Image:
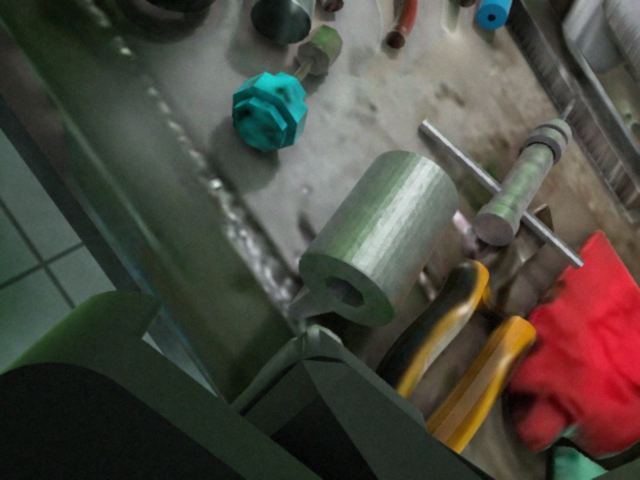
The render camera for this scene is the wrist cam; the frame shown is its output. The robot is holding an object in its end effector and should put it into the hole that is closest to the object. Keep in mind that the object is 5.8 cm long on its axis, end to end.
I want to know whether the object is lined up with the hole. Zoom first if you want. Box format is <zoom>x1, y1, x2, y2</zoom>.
<zoom>280, 240, 420, 380</zoom>
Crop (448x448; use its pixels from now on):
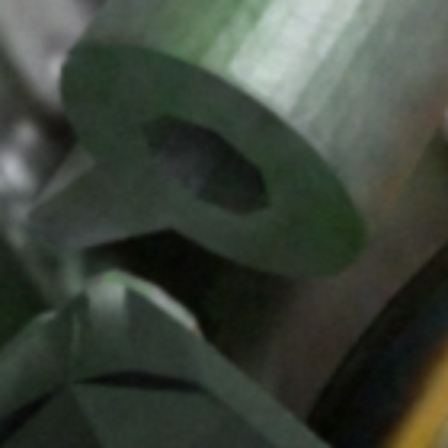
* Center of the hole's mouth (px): [205, 165]
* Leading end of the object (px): [151, 307]
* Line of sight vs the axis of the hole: 64.0°
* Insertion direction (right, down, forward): [0.52, -0.70, 0.49]
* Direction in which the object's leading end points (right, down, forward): [0.52, -0.71, 0.47]
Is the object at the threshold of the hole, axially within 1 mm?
No
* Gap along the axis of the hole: 17 mm
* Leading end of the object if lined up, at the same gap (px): [113, 302]
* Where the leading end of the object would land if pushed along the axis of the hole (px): [243, 167]
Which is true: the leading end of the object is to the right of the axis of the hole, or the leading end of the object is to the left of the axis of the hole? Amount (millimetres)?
Right, 3 mm
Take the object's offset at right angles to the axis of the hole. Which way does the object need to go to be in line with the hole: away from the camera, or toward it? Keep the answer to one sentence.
It needs to go away from the camera.
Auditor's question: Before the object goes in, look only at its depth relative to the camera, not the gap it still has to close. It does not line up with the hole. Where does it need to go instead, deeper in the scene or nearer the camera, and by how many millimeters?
Deeper in the scene, 4 mm
